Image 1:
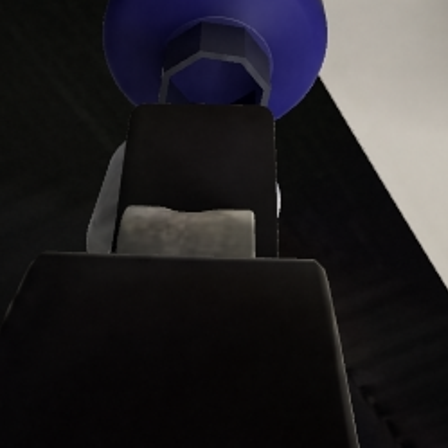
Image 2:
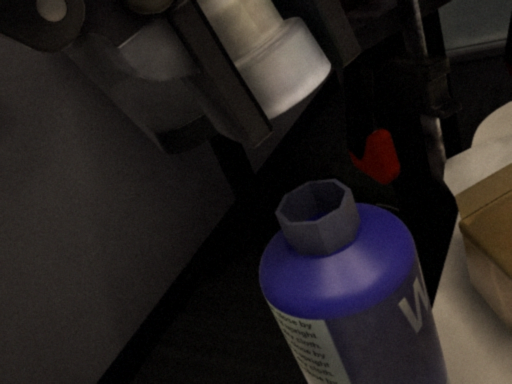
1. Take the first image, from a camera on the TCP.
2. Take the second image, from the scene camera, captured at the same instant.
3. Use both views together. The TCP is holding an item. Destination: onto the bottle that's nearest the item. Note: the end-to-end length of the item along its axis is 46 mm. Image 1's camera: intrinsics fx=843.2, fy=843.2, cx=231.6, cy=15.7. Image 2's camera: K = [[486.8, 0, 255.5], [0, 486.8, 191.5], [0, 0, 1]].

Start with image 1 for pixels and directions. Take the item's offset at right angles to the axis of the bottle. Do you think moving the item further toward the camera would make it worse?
Yes
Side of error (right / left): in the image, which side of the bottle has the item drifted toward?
Left
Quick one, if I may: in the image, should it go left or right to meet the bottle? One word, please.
right
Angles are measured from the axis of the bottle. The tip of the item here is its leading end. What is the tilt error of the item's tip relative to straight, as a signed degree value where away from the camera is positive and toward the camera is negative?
-10°
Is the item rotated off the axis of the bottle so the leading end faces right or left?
right
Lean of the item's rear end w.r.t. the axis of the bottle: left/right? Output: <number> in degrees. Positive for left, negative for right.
10
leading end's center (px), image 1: [194, 187]
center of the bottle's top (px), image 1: [213, 99]
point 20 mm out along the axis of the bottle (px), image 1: [211, 162]
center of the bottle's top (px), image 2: [312, 201]
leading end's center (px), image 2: [285, 94]
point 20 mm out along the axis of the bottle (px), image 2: [291, 144]
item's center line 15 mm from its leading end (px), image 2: [254, 47]
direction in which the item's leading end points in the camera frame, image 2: [0.56, 0.74, 0.38]
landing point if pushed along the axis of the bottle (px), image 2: [319, 189]
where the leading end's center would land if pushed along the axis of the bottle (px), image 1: [200, 79]
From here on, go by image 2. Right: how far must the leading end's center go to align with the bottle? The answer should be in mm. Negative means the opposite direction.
-3
